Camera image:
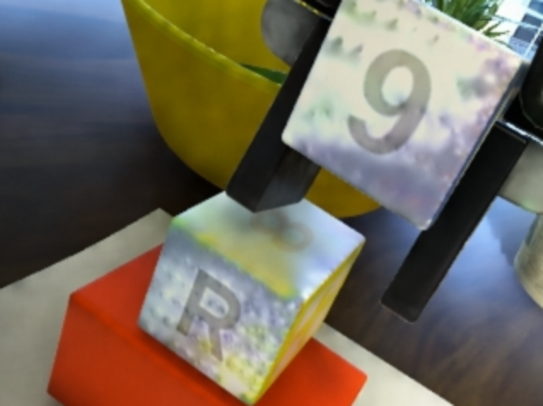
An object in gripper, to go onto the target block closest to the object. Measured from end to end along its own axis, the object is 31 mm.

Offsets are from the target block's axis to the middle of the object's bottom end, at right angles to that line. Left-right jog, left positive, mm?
13 mm
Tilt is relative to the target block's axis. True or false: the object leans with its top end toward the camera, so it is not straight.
False
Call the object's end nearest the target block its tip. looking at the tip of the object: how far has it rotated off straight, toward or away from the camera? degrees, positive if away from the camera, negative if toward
-6.3°
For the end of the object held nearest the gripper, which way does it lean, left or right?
right
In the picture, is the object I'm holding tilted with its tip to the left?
Yes
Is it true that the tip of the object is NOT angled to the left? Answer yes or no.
no
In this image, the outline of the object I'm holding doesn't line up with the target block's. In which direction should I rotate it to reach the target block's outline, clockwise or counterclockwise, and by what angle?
Counterclockwise, 3.4°.
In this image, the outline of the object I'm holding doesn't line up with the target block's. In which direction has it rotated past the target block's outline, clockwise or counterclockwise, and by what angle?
Clockwise, 3.4°.
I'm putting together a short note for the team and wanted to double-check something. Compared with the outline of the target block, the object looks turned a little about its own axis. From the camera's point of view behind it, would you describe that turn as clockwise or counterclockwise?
Clockwise
